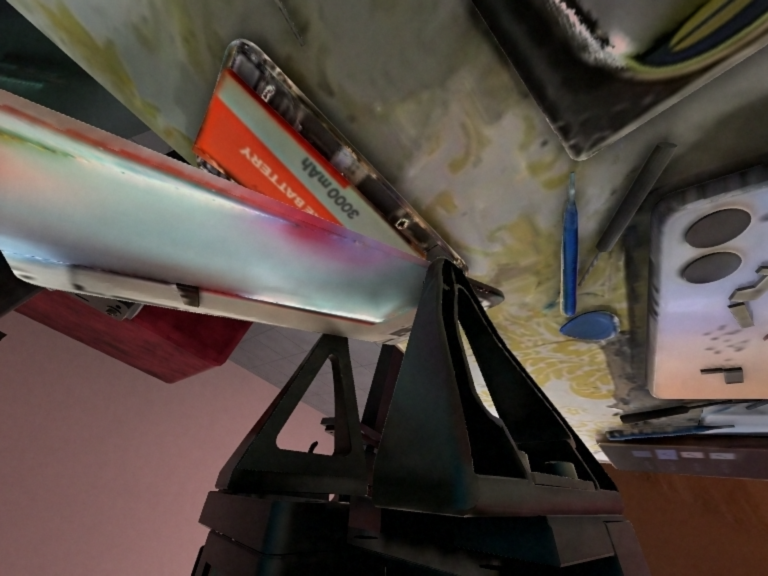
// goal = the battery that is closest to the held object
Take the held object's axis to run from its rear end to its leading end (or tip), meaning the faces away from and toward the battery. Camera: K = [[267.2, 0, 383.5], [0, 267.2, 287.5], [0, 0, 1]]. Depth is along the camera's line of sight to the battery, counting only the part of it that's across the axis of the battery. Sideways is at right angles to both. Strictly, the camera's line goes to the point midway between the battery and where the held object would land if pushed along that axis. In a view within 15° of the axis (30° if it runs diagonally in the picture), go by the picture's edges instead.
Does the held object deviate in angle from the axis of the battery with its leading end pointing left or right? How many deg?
left, 23.8°
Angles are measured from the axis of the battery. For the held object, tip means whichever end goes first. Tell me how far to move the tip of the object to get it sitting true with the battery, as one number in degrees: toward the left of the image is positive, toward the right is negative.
-23.8°
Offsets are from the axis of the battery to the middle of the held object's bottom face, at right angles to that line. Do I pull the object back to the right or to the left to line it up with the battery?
left
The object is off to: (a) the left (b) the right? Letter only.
b
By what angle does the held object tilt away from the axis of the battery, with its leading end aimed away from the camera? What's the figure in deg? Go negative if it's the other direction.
-1.1
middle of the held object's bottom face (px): [319, 284]
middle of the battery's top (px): [315, 207]
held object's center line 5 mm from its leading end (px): [319, 295]
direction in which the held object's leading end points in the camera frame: [-0.10, -0.87, 0.48]
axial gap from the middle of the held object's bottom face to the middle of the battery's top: 52.9 mm
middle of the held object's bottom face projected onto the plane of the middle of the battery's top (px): [358, 215]
